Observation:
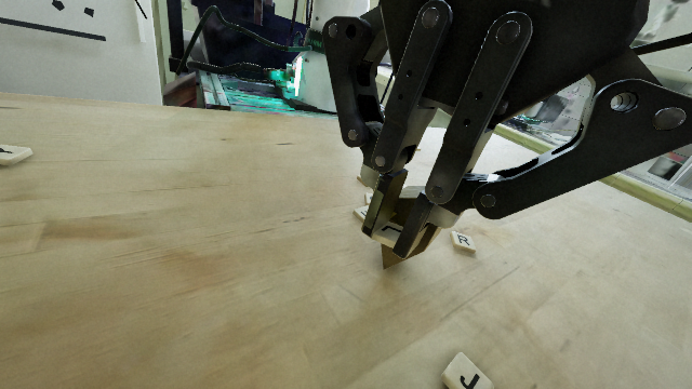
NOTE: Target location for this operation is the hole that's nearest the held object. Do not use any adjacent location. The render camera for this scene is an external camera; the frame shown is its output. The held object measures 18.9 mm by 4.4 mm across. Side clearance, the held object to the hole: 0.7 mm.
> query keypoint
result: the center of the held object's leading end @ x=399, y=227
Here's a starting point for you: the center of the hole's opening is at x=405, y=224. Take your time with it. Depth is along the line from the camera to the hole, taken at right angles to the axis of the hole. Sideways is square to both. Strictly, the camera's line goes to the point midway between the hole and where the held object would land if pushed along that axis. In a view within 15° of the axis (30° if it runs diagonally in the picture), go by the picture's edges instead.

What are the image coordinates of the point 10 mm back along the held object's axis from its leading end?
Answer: x=391, y=234
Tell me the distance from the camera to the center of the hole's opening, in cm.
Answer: 15.5 cm
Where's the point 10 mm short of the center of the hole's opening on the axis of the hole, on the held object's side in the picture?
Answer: x=398, y=230
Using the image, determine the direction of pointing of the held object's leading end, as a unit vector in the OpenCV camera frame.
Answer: [0.60, -0.28, 0.75]
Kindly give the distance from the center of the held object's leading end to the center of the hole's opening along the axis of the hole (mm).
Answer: 1.5
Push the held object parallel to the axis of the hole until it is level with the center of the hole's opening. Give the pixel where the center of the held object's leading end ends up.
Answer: x=400, y=227
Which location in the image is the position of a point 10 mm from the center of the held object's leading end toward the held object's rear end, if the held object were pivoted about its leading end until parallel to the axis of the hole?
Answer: x=391, y=234
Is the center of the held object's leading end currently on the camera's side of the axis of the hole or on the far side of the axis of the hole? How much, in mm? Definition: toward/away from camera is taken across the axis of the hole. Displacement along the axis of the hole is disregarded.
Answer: 4.4 mm to the far side
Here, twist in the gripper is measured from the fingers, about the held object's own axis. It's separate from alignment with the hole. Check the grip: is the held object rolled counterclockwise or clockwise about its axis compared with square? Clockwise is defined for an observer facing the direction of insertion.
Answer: counterclockwise
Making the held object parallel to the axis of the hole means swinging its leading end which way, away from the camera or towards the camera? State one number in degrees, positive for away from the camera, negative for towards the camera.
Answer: 0
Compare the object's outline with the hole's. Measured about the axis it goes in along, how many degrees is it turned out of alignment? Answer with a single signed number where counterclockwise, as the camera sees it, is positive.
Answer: +14 degrees
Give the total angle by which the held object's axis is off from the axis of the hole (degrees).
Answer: 0
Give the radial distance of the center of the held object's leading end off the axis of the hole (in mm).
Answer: 4.4
